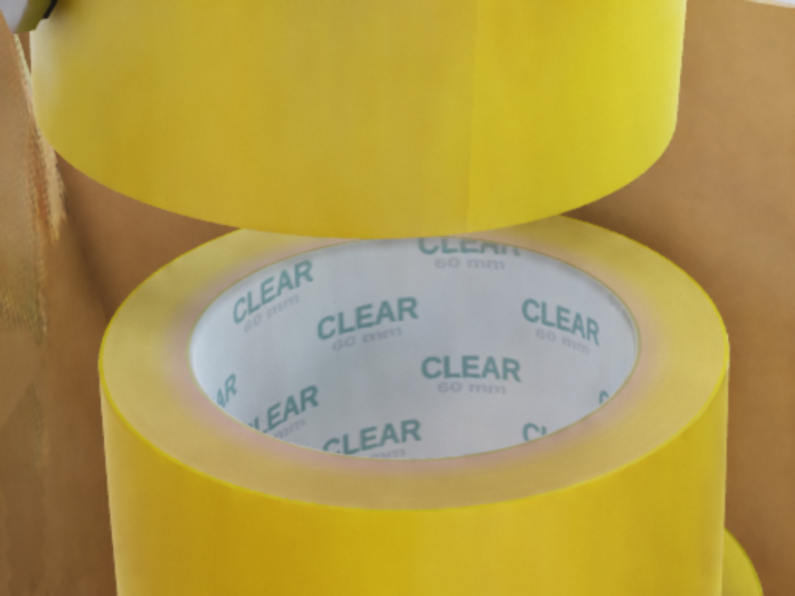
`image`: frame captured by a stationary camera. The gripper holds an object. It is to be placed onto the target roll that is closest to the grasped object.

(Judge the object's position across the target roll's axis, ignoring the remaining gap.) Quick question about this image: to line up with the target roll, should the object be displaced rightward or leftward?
It should be displaced rightward.
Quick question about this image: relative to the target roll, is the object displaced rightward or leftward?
It's displaced leftward.
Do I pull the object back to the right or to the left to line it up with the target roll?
right
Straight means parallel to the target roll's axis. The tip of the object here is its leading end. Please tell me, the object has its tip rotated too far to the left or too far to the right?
Too far to the left.
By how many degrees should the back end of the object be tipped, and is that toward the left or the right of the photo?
3.0°, toward the left.
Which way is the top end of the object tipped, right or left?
It's tipped right.
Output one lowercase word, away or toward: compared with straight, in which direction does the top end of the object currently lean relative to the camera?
away
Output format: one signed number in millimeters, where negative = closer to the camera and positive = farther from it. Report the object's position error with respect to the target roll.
4
